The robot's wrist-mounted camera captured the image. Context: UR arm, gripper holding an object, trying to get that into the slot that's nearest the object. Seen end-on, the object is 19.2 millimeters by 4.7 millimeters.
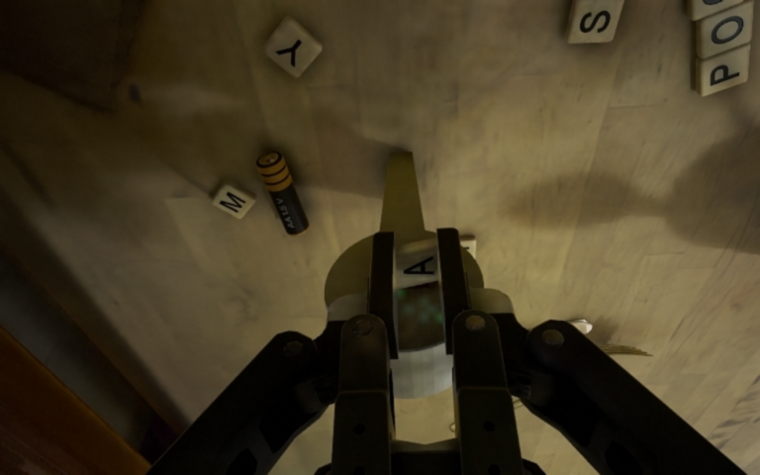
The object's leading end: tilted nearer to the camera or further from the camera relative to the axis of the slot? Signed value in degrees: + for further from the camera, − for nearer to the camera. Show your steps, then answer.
If it were straight, the object would be seen about 40° from end-on
It's seen about 38° from end-on
Its tail end leans 40 - 38 = 2° nearer to the camera, so its leading end points further from the camera
So: 2
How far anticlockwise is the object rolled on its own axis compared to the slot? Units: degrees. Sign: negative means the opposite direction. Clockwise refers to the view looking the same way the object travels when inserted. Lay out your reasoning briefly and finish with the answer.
Across its leading end, its midline runs from (392,287) to (441,276)
Matched to the slot, that would run from (391,282) to (442,280)
So it's rolled about 13° anticlockwise
So: 13
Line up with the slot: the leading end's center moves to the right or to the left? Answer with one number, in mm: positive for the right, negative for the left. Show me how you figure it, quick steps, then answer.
Leading end at (416,281), slot at (402,282)
Gap along the axis ≈ 3.5 mm
Pushed straight in, it lands at (417,287)
Its miss has a component of 14.0 px to the right
Scale that way ≈ 2.64 px/mm
Offset = 14.0 / 2.64 = 5.3 mm
So: -5.3
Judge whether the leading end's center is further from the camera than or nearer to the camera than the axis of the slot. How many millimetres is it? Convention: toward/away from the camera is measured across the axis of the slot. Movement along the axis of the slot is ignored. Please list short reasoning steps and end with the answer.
Leading end at (416,281), slot at (402,282)
Gap along the axis ≈ 3.5 mm
Pushed straight in, it lands at (417,287)
Its miss has a component of 6.4 px nearer to the camera
Scale that way ≈ 2.03 px/mm
Offset = 6.4 / 2.03 = 3.2 mm
So: Nearer, 3.2 mm
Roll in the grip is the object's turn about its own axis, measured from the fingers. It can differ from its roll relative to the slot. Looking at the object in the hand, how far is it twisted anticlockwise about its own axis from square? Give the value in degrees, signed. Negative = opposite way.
13
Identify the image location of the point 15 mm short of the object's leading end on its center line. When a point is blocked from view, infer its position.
(415,254)
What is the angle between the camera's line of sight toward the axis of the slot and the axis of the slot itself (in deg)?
40°
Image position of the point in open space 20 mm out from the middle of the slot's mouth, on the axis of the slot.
(399,245)
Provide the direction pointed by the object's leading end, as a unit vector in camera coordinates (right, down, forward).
[0.09, 0.69, 0.72]
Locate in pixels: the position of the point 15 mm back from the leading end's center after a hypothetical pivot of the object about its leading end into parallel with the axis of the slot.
(415,253)
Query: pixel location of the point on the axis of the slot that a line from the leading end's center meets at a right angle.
(402,276)
